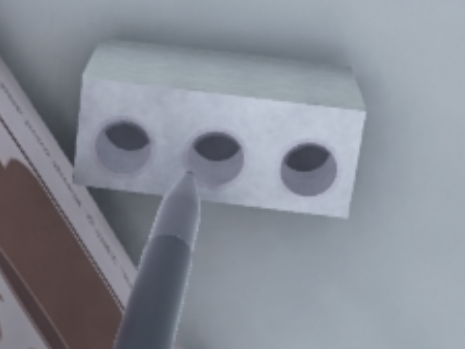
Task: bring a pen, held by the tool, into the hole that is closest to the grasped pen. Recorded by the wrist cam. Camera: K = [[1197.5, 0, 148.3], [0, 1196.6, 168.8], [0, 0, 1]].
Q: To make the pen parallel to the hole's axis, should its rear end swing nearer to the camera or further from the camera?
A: nearer
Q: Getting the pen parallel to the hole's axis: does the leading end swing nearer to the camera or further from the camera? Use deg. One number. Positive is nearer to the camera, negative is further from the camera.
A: -3
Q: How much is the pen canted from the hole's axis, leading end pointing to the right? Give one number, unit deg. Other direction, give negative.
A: 3
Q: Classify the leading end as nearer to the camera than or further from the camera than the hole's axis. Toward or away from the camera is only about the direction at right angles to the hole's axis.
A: further
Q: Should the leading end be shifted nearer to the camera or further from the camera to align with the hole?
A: nearer
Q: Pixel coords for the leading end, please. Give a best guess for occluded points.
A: (190, 171)
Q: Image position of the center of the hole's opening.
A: (215, 158)
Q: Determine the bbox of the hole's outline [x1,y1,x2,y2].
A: [187, 131, 244, 185]
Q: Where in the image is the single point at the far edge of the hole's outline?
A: (212, 185)
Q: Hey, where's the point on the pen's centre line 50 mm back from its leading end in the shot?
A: (162, 275)
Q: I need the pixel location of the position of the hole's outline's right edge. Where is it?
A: (243, 161)
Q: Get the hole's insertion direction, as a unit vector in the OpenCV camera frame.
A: [0.07, -0.32, 0.95]
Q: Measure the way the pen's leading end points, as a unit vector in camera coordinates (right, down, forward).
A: [0.13, -0.35, 0.93]
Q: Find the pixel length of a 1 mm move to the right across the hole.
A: 4.8
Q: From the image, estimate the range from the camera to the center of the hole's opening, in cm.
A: 25.1 cm
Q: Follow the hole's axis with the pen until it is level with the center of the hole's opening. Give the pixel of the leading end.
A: (190, 169)
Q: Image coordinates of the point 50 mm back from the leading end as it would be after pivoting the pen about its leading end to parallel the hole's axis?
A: (178, 265)
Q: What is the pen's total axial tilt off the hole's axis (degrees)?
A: 4 deg
